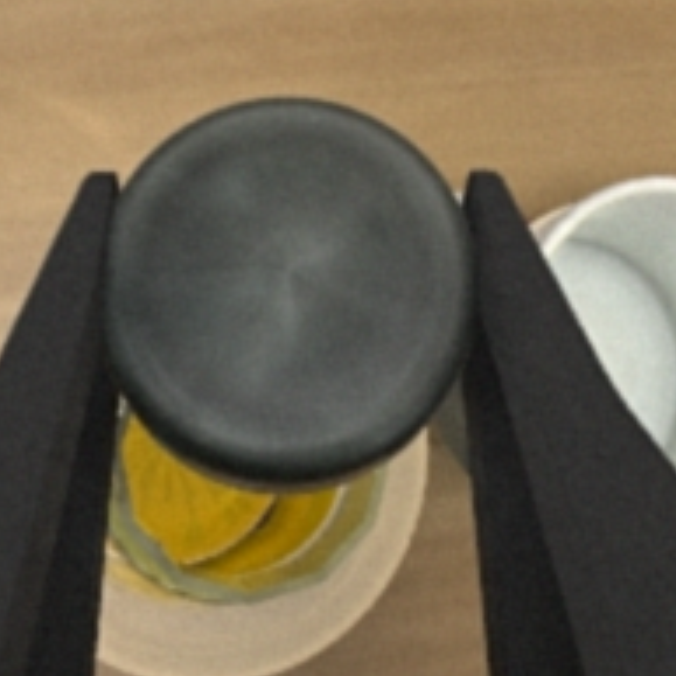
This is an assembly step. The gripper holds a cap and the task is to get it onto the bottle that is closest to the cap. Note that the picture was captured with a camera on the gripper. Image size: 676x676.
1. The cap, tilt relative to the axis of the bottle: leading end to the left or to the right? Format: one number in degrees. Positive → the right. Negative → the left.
8
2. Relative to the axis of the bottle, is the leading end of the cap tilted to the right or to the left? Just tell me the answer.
Right
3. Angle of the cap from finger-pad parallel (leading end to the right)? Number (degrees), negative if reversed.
1
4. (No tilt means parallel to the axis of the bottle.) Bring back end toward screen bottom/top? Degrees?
Toward screen bottom, 7°
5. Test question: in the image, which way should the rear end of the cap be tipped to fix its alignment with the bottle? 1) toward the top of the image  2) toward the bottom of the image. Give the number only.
2
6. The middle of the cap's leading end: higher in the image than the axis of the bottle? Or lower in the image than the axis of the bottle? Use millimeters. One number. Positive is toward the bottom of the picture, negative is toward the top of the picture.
-16
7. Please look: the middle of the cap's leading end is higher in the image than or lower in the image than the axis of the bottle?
Higher
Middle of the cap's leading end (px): (286, 306)
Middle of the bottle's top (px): (253, 449)
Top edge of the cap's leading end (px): (288, 137)
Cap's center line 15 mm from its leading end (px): (287, 276)
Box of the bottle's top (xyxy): [112, 307, 390, 603]
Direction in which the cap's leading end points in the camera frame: [-0.05, 0.41, 0.91]
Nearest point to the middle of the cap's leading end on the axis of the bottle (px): (271, 453)
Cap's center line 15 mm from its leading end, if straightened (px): (306, 293)
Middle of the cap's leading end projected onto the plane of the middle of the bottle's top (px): (267, 318)
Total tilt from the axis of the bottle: 10°
